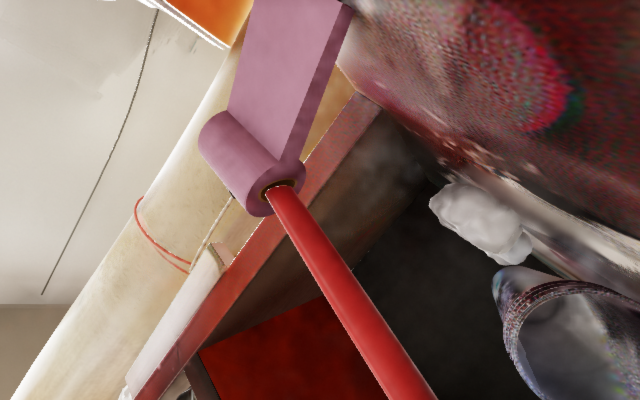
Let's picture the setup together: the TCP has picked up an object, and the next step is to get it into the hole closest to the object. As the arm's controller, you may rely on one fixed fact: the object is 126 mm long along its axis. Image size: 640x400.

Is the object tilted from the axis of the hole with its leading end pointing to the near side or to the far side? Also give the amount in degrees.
near side, 3°
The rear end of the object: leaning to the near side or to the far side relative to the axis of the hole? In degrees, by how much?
far side, 3°
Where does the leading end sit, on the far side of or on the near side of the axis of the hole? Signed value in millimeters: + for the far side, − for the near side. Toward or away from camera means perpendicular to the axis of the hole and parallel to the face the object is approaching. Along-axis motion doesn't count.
-3.7
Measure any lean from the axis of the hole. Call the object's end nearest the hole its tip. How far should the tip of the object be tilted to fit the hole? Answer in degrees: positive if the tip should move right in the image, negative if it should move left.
-8°
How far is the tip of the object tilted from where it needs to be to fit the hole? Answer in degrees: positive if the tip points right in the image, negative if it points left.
+8°
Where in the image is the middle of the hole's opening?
(278, 190)
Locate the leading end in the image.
(277, 189)
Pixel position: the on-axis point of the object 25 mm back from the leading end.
(307, 234)
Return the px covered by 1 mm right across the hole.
2.2
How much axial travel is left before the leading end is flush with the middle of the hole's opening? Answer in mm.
1.9 mm
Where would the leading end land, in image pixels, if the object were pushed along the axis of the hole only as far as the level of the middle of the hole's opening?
(274, 187)
